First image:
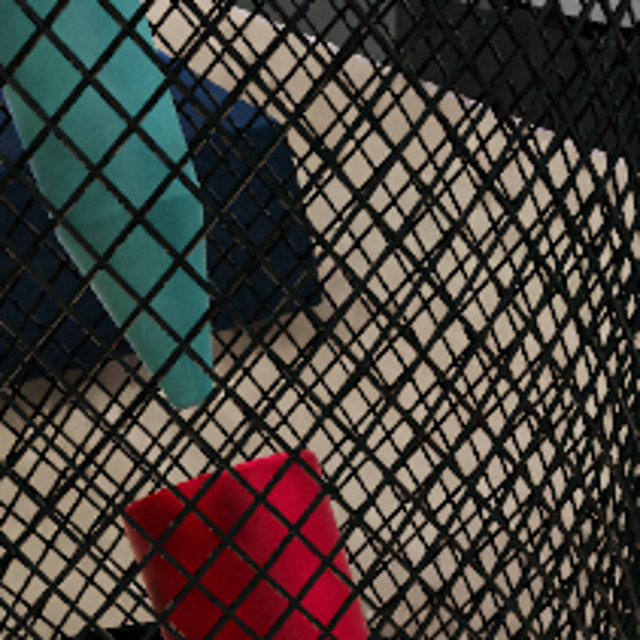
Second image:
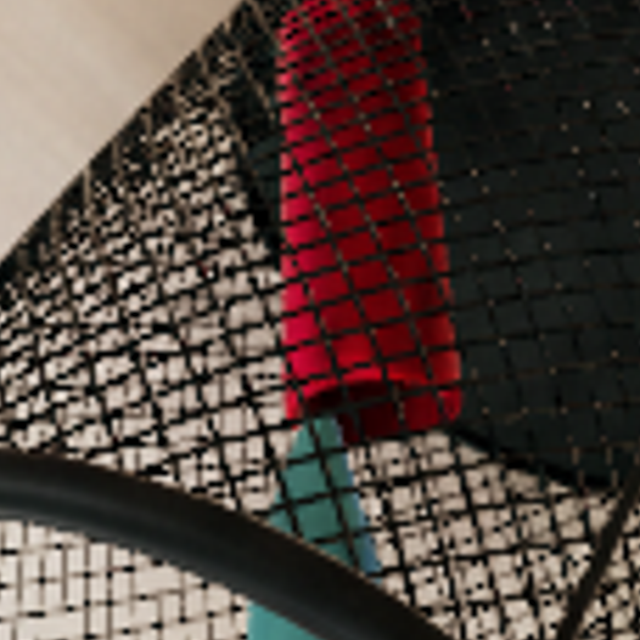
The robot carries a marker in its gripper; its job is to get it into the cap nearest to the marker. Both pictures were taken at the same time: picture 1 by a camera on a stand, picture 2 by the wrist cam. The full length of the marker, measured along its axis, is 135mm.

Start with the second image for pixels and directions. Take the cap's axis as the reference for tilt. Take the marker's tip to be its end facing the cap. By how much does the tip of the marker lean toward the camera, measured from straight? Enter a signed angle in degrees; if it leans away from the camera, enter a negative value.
-8°
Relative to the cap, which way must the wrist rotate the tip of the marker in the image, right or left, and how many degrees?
Left, 3 degrees
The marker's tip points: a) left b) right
b
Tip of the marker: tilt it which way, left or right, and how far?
3° to the left
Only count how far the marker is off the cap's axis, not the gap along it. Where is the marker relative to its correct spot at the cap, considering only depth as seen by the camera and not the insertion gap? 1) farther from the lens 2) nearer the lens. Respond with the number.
2
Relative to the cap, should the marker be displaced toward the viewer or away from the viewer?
Away from the viewer
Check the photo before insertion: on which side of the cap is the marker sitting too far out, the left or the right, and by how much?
The left, 4.9 mm
